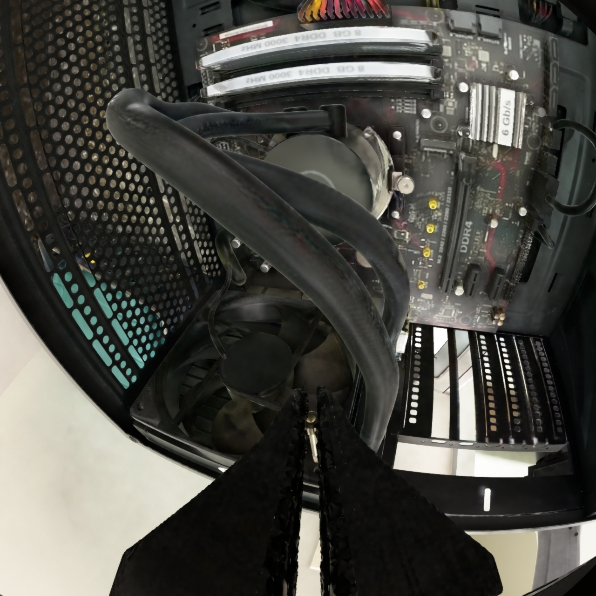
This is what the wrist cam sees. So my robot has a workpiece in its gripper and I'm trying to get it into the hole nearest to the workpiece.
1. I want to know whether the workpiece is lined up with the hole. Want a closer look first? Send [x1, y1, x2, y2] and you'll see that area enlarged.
[270, 410, 370, 510]
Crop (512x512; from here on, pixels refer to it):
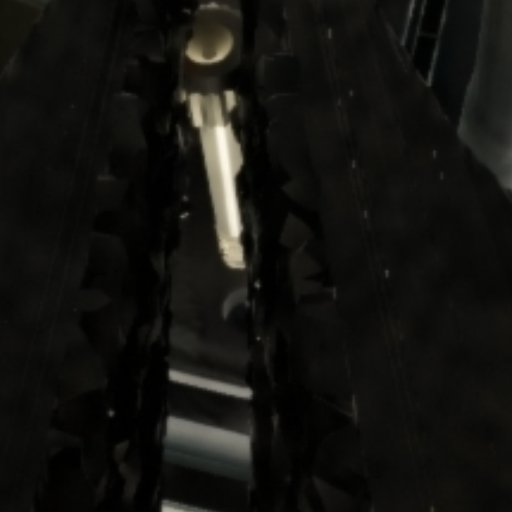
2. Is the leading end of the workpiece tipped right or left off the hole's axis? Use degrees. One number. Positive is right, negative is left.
0
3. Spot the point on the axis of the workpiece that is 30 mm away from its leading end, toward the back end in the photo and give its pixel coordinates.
(214, 85)
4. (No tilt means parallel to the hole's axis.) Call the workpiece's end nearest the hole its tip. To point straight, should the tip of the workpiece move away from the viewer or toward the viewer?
away
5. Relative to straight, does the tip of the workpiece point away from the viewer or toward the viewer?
toward
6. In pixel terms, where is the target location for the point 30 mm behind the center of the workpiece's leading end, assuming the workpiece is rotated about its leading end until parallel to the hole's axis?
(221, 111)
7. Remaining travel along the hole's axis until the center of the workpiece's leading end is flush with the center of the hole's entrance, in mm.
1 mm
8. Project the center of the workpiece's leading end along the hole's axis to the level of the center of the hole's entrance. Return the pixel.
(241, 257)
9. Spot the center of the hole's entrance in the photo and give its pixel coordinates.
(248, 309)
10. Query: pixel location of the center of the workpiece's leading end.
(240, 253)
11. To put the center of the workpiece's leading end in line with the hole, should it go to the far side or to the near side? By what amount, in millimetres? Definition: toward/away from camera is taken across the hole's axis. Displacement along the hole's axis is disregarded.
Near side, 5 mm
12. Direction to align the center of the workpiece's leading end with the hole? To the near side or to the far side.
Near side
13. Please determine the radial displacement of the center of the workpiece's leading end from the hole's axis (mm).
5 mm
